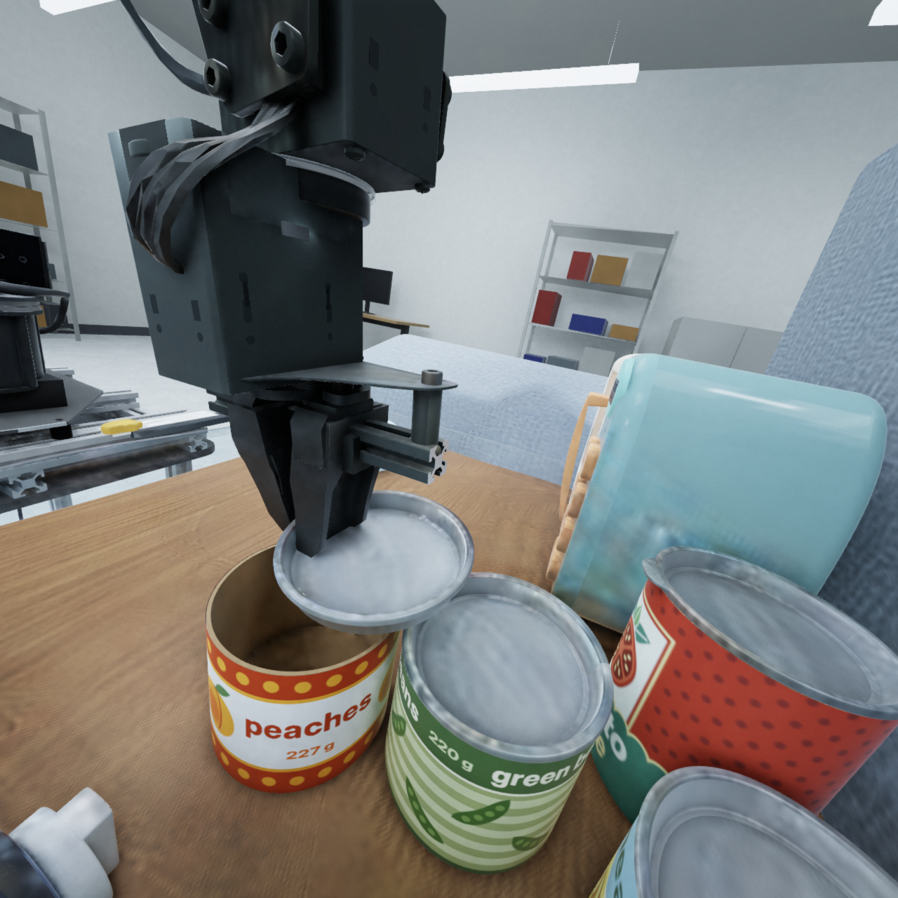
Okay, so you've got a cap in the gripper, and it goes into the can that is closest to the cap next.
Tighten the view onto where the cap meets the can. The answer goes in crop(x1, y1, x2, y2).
crop(140, 408, 630, 898)
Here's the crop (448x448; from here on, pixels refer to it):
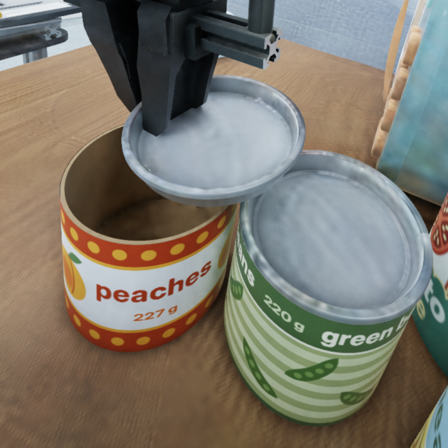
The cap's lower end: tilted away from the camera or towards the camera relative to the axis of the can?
Away
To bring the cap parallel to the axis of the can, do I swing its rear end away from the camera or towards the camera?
Away
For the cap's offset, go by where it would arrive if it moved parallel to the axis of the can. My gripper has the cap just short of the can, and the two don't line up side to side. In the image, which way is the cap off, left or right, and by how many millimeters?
Right, 21.0 mm
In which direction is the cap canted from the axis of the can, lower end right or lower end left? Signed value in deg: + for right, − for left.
+6
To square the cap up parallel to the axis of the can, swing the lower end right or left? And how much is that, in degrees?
Left, 6°
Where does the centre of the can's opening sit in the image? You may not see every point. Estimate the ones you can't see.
(159, 167)
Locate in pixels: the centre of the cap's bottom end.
(218, 139)
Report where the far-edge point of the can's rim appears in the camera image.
(169, 119)
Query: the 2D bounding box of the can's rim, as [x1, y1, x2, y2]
[64, 119, 239, 240]
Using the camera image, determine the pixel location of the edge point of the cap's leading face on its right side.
(293, 135)
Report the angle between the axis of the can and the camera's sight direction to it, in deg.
48°
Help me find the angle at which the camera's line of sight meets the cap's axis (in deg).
48°
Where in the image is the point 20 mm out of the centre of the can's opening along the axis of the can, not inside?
(162, 124)
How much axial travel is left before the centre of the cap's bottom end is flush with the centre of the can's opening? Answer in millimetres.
14.9 mm
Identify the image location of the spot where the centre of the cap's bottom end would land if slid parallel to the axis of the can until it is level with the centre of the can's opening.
(214, 169)
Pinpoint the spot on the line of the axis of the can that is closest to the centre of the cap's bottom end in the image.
(162, 135)
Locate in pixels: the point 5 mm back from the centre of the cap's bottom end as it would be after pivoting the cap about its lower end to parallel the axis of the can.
(219, 128)
